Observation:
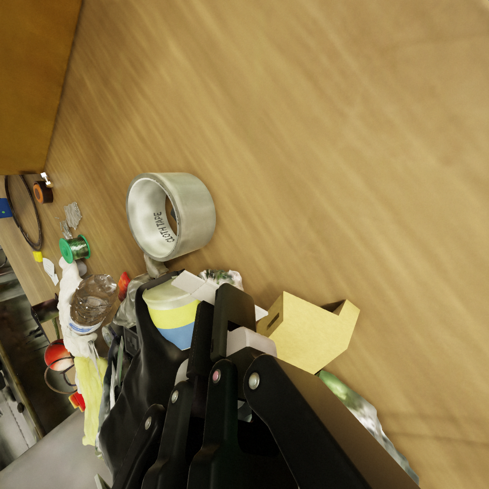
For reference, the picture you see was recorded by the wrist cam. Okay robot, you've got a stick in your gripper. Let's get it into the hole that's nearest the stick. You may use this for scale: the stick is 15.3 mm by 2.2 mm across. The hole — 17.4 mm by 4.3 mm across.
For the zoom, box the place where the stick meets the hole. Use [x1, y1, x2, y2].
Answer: [160, 220, 310, 370]
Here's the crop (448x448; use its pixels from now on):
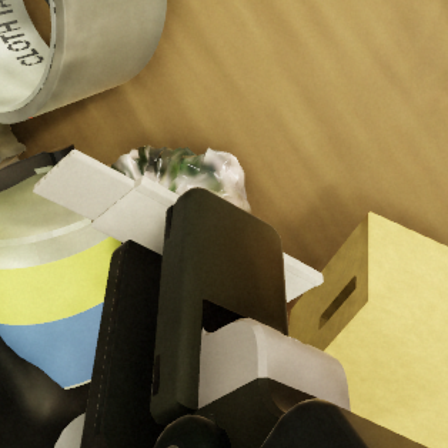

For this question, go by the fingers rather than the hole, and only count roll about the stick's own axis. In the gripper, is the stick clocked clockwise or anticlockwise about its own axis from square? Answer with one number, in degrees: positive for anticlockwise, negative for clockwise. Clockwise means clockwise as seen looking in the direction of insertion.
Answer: 0.8

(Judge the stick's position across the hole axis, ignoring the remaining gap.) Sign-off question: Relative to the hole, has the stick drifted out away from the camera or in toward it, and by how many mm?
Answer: In toward the camera, 16.5 mm

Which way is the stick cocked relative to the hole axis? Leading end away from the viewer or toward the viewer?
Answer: away

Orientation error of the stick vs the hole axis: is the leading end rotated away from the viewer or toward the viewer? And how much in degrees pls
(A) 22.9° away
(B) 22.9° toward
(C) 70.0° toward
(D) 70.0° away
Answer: A

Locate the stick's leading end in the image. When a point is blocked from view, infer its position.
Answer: (295, 294)

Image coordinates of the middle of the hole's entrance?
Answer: (336, 303)

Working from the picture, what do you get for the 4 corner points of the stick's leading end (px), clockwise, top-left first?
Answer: (268, 305), (323, 272), (324, 282), (269, 315)

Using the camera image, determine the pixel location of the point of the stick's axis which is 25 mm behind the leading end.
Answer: (199, 244)

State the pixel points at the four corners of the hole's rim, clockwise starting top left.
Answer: (356, 273), (356, 288), (318, 332), (319, 317)

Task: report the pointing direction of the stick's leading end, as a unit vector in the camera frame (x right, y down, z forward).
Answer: [0.73, 0.51, 0.46]

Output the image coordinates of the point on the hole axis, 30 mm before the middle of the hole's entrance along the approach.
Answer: (215, 250)

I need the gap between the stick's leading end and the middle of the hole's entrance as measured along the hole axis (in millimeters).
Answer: 14.6

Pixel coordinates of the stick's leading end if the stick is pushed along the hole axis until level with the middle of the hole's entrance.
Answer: (360, 322)

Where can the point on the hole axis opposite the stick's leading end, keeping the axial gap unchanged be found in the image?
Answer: (278, 278)

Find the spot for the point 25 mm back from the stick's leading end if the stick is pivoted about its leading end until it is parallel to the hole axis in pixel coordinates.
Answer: (180, 244)

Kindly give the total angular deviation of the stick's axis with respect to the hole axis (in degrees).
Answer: 23.0
